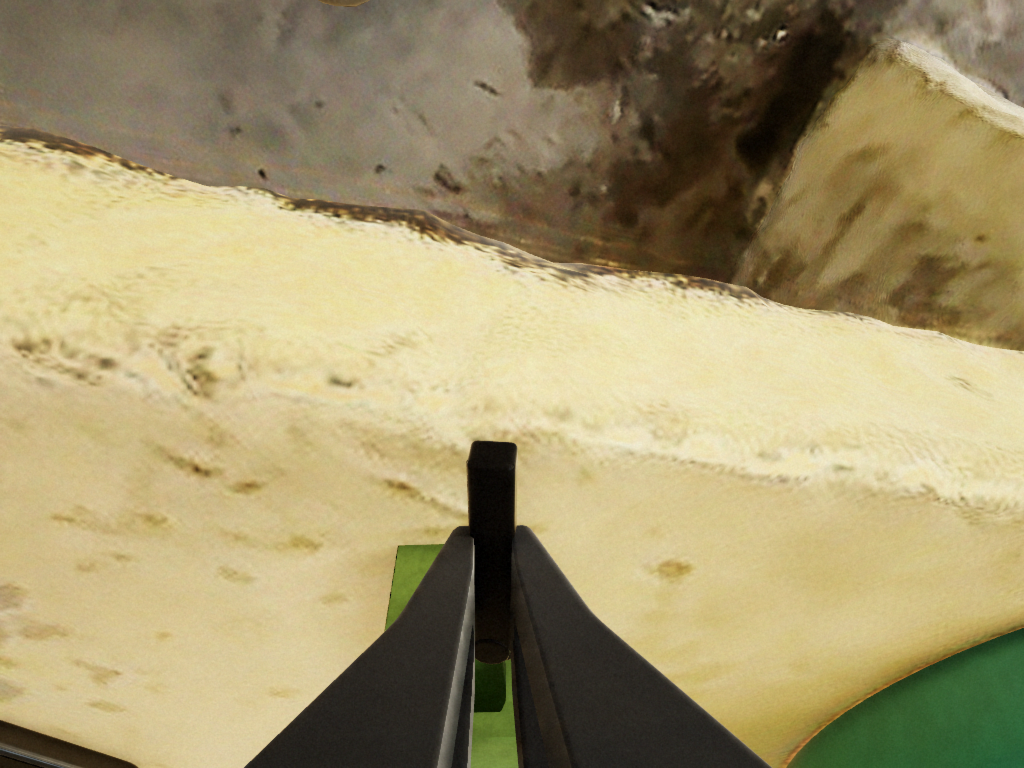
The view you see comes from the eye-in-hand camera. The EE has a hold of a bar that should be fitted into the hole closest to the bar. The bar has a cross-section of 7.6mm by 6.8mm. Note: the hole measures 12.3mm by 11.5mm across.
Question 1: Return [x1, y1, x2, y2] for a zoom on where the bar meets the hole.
[340, 468, 640, 768]
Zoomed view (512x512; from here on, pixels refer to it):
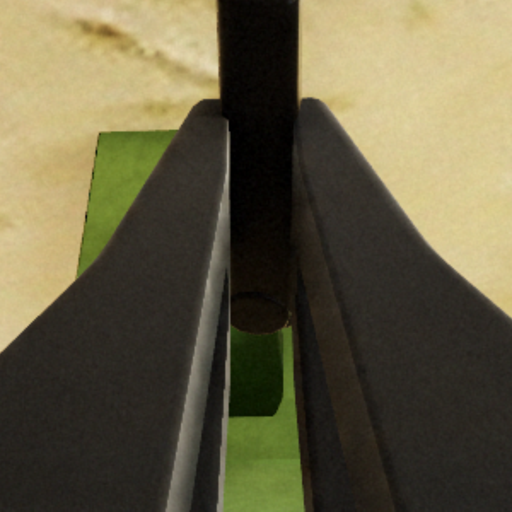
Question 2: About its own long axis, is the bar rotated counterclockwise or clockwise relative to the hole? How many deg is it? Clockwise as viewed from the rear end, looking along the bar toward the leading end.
4.7° clockwise
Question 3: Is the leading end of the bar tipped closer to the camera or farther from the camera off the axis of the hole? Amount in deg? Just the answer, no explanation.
5.5° closer
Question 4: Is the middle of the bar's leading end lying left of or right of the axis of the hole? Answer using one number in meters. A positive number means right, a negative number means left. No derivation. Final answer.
0.0047
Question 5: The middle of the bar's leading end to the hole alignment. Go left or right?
Left
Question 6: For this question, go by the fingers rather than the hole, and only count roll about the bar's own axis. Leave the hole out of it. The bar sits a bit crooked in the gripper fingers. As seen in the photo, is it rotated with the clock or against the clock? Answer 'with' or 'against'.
with
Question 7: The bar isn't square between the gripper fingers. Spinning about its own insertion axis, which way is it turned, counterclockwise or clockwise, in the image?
clockwise
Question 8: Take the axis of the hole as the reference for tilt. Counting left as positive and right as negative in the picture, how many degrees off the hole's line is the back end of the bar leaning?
-4.5°
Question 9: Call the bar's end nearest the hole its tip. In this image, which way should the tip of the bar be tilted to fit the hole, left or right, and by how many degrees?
Right, 4.5 degrees
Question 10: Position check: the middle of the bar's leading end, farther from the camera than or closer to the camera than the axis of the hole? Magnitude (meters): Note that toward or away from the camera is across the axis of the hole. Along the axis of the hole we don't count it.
0.0023 m closer
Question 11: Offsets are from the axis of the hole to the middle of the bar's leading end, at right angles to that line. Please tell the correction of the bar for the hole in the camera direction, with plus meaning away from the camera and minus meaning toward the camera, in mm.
+2.3 mm
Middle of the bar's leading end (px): (263, 308)
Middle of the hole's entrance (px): (230, 367)
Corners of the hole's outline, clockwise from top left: (181, 321), (283, 319), (282, 416), (173, 418)
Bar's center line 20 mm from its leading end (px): (262, 183)
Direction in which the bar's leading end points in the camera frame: [-0.01, 0.83, 0.56]
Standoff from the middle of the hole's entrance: 0.0157 m
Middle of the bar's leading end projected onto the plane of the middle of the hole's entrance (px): (273, 378)
